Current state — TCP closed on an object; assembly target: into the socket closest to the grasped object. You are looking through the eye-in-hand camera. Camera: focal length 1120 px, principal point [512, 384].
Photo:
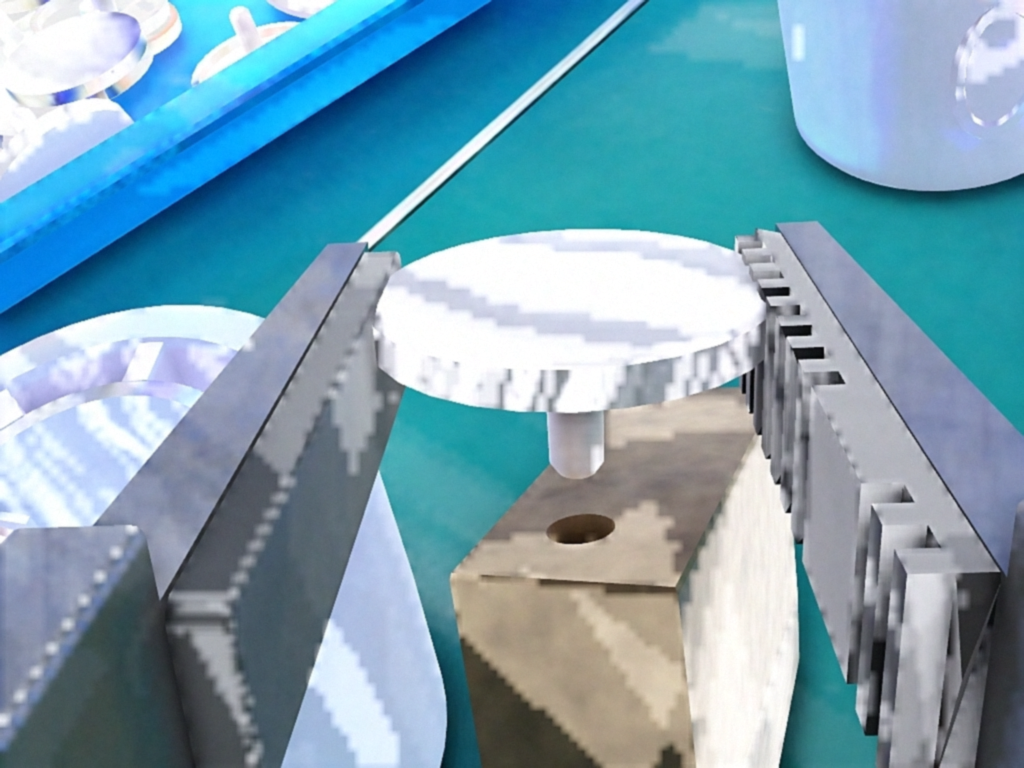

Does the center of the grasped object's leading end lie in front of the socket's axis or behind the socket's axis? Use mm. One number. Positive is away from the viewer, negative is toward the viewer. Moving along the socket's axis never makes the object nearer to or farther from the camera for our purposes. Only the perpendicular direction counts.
2
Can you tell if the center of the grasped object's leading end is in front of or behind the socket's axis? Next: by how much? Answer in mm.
2 mm behind
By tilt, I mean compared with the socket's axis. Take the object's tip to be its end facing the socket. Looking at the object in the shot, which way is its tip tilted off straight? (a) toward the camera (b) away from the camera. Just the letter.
b
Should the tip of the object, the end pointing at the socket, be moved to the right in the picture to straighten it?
Yes
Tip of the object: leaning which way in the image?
Left
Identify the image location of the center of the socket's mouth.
[580, 528]
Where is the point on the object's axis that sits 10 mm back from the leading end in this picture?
[573, 361]
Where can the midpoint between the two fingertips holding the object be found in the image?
[572, 303]
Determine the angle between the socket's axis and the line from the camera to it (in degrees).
65
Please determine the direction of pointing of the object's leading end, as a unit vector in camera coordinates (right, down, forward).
[0.06, 0.91, 0.40]
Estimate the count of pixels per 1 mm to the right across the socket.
11.9
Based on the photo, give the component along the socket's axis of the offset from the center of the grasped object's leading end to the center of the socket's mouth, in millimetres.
5
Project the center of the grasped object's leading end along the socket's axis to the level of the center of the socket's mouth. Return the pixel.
[583, 519]
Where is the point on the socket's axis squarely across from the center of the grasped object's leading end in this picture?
[573, 478]
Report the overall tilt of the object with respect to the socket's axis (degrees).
8
